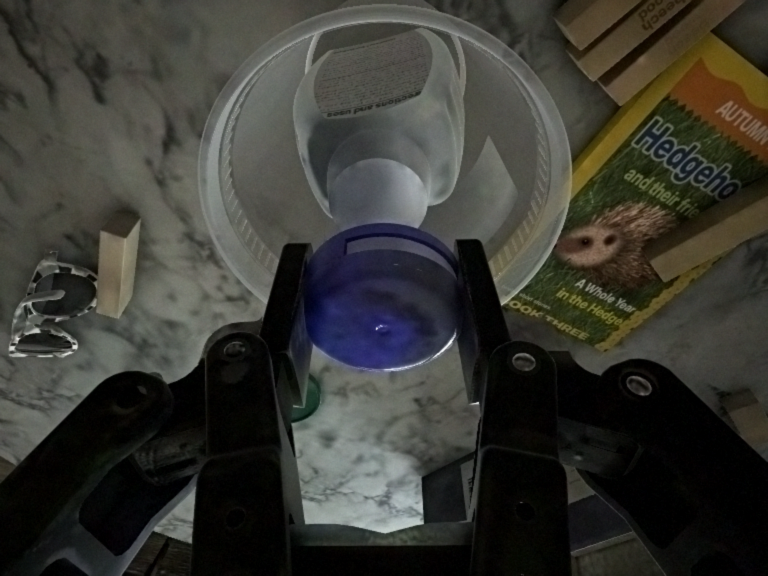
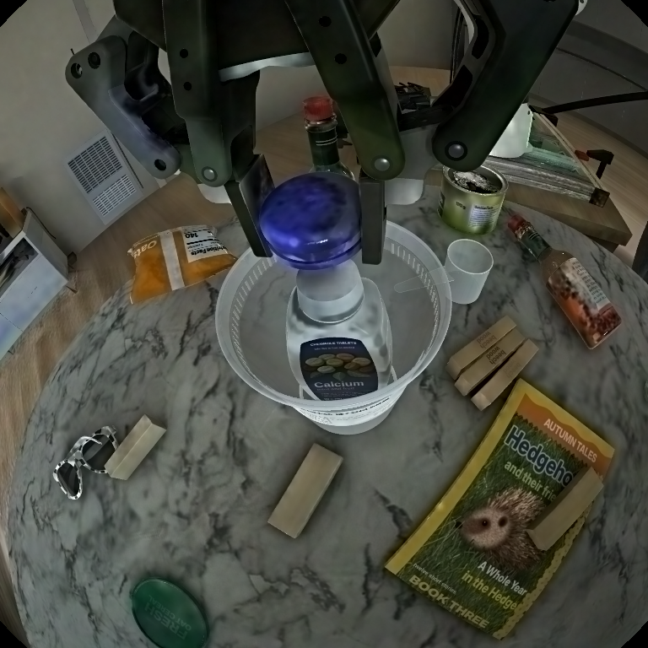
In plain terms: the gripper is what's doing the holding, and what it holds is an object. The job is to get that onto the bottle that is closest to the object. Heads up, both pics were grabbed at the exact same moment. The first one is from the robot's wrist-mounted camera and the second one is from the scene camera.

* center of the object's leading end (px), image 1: (383, 283)
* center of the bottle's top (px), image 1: (378, 204)
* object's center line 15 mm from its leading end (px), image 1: (383, 328)
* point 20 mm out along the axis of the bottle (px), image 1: (377, 241)
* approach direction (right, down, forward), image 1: [0.01, -0.64, 0.77]
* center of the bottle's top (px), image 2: (327, 275)
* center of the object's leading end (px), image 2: (318, 229)
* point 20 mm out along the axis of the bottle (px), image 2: (321, 245)
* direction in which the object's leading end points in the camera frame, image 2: [0.16, 0.44, 0.89]
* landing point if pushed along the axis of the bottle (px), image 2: (328, 282)
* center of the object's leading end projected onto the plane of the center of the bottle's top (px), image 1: (384, 216)

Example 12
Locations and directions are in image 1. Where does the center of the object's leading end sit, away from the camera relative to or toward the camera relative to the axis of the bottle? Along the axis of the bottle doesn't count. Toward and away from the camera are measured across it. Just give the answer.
away

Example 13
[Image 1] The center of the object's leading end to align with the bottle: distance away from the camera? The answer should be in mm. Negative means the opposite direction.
-4

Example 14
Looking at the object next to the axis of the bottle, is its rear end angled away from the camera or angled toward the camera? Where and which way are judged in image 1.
away

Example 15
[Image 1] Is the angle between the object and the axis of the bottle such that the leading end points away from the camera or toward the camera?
toward
